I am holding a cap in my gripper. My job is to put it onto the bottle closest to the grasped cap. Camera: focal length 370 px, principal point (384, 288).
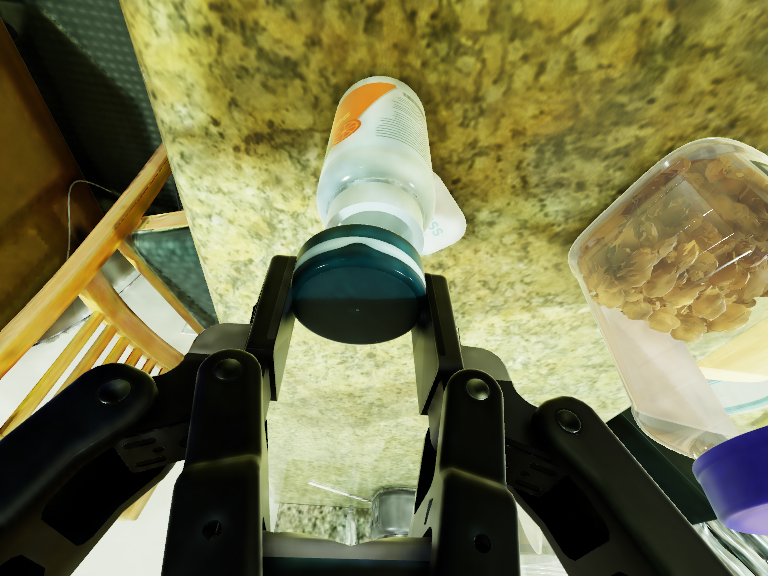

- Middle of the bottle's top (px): (373, 244)
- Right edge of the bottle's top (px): (423, 248)
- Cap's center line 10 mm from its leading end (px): (358, 297)
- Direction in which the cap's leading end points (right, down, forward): [0.01, -0.75, 0.66]
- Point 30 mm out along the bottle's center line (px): (369, 305)

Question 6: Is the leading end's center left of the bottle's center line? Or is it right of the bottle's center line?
Left

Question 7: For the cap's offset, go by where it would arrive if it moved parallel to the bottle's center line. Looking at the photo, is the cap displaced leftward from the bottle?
Yes

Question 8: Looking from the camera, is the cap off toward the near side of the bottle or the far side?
Near side

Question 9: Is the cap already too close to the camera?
Yes

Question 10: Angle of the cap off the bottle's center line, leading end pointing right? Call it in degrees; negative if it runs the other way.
-1
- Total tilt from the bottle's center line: 1°
